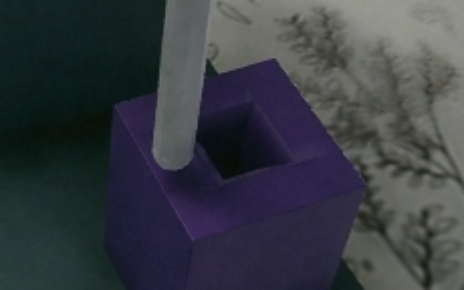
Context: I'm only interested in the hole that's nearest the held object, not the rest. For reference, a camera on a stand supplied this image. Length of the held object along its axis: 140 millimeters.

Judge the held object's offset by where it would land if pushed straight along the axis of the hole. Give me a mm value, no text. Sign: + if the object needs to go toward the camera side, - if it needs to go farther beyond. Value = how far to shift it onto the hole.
-7.7
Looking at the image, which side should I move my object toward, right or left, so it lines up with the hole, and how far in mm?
Right, 8.1 mm
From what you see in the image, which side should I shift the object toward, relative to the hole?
The right
